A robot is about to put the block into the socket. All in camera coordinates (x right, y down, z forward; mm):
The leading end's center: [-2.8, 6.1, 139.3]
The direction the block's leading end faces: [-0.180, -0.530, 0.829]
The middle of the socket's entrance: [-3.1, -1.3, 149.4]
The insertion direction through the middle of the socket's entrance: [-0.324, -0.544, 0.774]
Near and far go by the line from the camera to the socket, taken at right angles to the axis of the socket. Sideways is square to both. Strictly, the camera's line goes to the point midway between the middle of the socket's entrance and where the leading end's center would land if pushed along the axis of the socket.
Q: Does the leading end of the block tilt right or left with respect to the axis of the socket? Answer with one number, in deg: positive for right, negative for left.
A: 7
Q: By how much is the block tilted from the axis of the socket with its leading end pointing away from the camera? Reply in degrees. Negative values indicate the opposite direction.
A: 6
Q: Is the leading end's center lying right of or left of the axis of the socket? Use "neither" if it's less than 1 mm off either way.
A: Left
